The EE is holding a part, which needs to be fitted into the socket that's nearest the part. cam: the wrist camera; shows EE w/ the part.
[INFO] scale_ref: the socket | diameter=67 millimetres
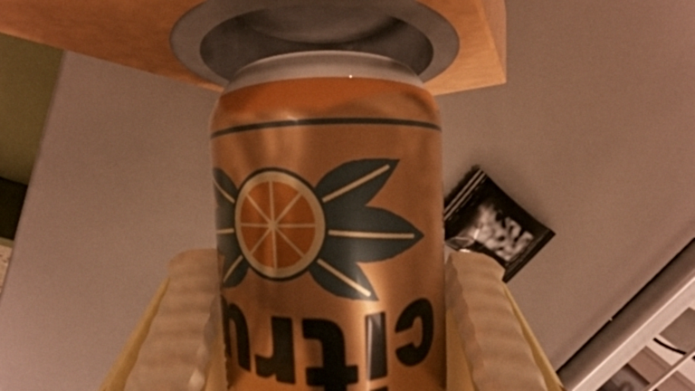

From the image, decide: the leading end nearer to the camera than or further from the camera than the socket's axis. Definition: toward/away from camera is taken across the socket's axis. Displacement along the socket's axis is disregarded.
Nearer
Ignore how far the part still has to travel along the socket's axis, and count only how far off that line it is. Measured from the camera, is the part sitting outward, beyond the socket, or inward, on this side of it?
Inward
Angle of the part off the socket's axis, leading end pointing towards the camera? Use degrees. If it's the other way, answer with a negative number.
1
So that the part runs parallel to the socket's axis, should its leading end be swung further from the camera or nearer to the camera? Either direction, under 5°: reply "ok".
ok
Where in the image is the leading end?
(325, 85)
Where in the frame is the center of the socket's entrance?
(320, 67)
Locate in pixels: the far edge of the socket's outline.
(322, 98)
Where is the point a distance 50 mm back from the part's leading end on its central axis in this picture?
(333, 252)
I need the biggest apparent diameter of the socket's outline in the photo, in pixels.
234 px
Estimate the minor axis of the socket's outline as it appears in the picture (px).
93 px
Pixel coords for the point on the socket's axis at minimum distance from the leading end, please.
(321, 89)
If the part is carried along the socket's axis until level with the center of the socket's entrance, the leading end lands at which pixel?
(325, 62)
